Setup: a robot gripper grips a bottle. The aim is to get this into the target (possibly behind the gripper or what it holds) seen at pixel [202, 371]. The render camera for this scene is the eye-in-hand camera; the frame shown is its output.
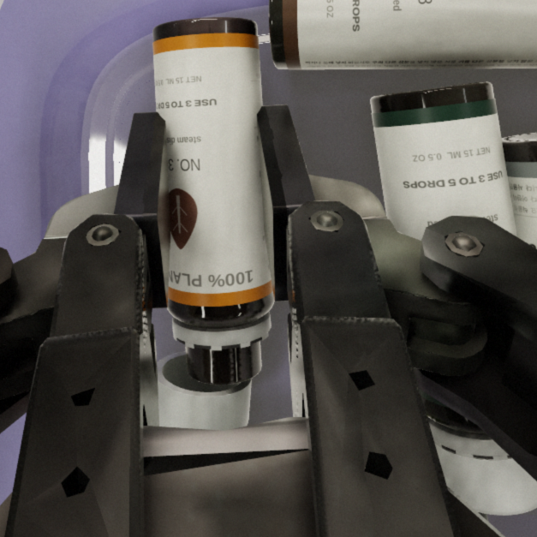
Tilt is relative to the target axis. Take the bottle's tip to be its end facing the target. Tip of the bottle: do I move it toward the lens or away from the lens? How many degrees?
Away from the lens, 1.7°
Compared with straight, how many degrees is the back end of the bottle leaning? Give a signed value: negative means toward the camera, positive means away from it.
+1.7°
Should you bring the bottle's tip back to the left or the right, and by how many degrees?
The left, 6.9°
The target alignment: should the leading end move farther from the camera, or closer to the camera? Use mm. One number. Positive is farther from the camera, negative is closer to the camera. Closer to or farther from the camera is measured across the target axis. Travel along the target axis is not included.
0.5
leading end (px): (224, 368)
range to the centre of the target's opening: 14.7 cm
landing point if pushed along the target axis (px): (223, 374)
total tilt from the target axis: 7.1°
